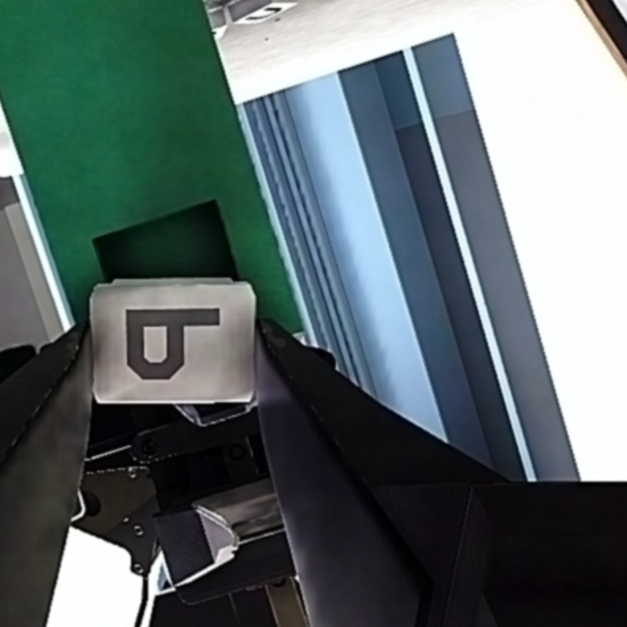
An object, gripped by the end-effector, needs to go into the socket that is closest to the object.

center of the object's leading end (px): [173, 333]
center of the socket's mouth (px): [172, 278]
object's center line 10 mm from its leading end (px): [173, 343]
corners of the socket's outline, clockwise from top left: [91, 239], [216, 198], [254, 318], [130, 357]
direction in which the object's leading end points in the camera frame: [0.03, -0.09, 1.00]
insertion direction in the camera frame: [0.02, -0.09, 1.00]
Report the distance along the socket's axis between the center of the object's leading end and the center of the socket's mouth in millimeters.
Unclear from nearly end-on: roughly 1 to 17 mm. A side view would help.
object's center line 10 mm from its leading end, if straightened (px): [173, 343]
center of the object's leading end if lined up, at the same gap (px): [173, 280]
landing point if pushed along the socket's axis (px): [172, 329]
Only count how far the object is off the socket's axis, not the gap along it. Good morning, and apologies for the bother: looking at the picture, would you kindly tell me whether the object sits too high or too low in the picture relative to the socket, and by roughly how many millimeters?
Too low, by 10 mm
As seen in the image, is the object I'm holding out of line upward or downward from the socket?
downward
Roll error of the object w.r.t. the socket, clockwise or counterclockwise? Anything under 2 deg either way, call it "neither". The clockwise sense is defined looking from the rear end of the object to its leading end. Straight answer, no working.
clockwise
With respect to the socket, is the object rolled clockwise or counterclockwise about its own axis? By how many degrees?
17 deg clockwise
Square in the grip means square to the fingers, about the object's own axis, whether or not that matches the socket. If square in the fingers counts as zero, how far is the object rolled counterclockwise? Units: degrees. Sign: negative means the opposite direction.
0
